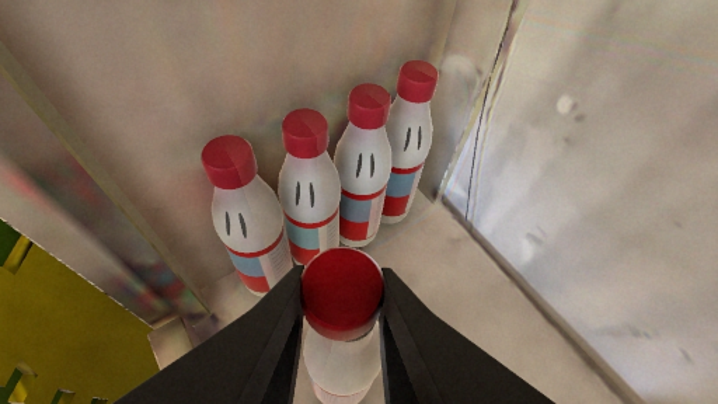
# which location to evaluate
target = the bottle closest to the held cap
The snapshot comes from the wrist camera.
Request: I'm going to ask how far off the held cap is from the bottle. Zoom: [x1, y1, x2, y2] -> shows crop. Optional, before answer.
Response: [220, 214, 410, 404]
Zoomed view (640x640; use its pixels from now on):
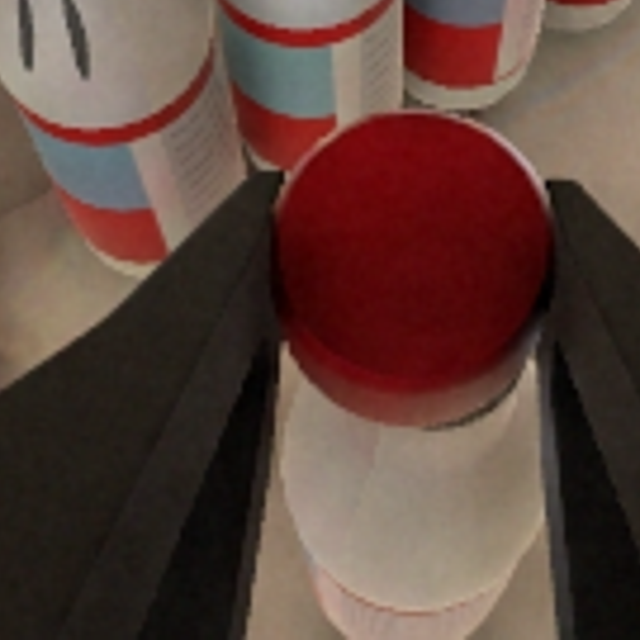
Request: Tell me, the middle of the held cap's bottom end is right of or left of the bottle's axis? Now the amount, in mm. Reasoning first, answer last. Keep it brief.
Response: Leading end at (412, 284), bottle at (435, 330)
Gap along the axis ≈ 24.9 mm
Pushed straight on, it lands at (406, 364)
Its miss has a component of 25.7 px left
Scale that way ≈ 9.07 px/mm
Offset = 25.7 / 9.07 = 2.8 mm
So: Left, 2.8 mm
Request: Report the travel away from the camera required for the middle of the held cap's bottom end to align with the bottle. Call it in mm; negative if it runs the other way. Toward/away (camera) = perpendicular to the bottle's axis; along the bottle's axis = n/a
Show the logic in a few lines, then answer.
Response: Leading end at (412, 284), bottle at (435, 330)
Gap along the axis ≈ 24.9 mm
Pushed straight on, it lands at (406, 364)
Its miss has a component of 36.0 px towards the camera
Scale that way ≈ 9.1 px/mm
Offset = 36.0 / 9.1 = 4.0 mm
So: 4.0
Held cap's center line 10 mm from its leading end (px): (413, 253)
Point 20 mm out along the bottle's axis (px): (444, 265)
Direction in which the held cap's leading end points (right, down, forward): [-0.05, 0.49, 0.87]
